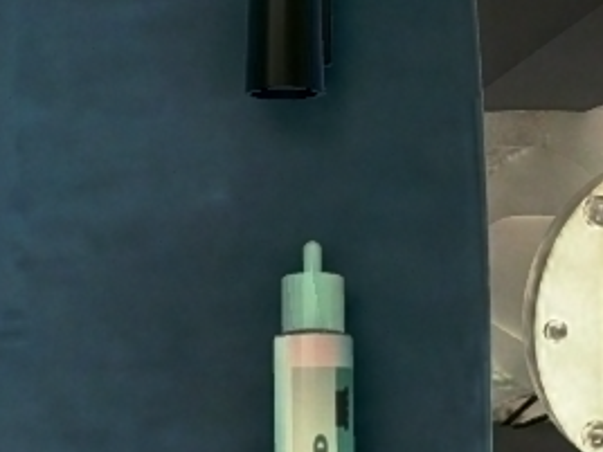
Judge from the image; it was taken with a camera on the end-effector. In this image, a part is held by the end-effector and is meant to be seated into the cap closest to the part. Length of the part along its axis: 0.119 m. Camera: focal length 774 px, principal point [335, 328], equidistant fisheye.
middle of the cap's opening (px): [284, 94]
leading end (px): [312, 241]
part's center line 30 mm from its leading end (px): [313, 386]
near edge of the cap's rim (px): [283, 88]
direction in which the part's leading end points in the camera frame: [-0.01, -0.99, 0.12]
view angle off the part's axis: 76 degrees
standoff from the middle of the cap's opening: 30.2 mm
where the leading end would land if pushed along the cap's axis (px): [310, 97]
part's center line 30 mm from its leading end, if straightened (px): [314, 382]
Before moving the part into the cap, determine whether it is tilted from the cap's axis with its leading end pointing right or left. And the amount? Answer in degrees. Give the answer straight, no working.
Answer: 0 degrees
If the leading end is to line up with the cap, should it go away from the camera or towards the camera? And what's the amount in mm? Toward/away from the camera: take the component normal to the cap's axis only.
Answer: Can't tell exactly from this view: somewhere between 12.0 mm towards and 1.0 mm away. A closer look or another angle would help.
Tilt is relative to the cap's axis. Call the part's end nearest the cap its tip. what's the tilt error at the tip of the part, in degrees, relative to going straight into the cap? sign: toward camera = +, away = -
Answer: -15°
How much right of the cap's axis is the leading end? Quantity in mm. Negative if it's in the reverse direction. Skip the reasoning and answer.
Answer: 5.5
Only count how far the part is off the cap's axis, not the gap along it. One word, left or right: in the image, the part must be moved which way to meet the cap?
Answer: left
